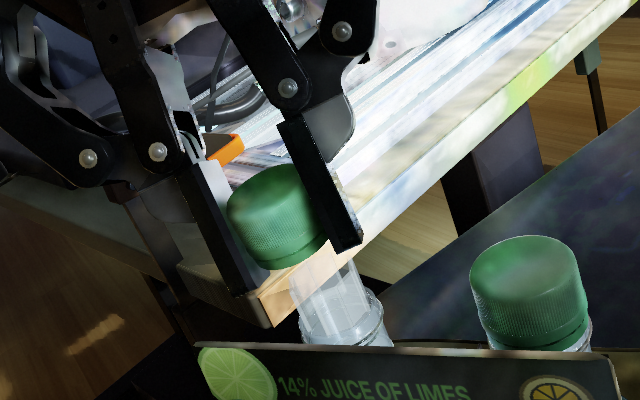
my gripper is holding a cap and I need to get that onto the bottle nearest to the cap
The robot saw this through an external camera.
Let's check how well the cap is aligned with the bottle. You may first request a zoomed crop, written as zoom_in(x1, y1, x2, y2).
zoom_in(210, 160, 400, 350)
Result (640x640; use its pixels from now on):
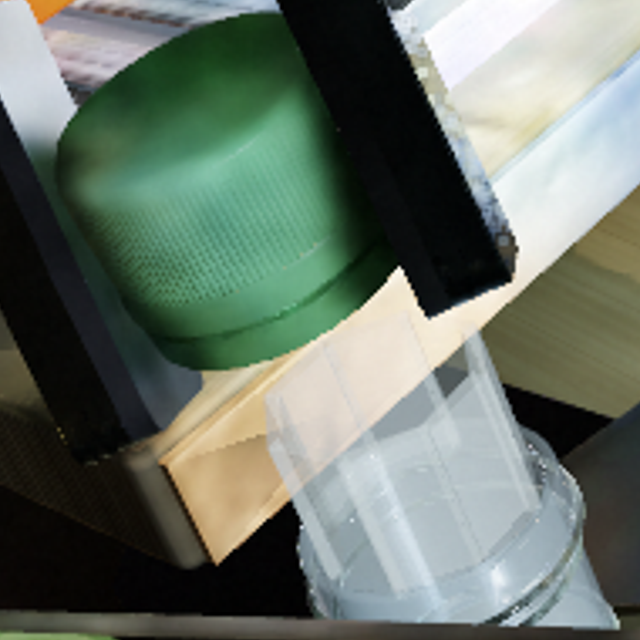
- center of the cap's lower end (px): [283, 270]
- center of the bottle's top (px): [372, 384]
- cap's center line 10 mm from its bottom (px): [229, 179]
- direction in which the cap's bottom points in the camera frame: [0.43, 0.77, 0.47]
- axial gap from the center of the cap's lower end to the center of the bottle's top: 10 mm
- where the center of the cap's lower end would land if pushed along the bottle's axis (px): [325, 366]
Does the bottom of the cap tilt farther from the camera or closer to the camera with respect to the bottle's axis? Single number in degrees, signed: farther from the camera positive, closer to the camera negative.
1
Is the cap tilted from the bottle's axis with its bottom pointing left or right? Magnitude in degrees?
6° right
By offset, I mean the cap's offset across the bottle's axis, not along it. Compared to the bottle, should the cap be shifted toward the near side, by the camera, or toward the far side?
Toward the near side, 6 mm.
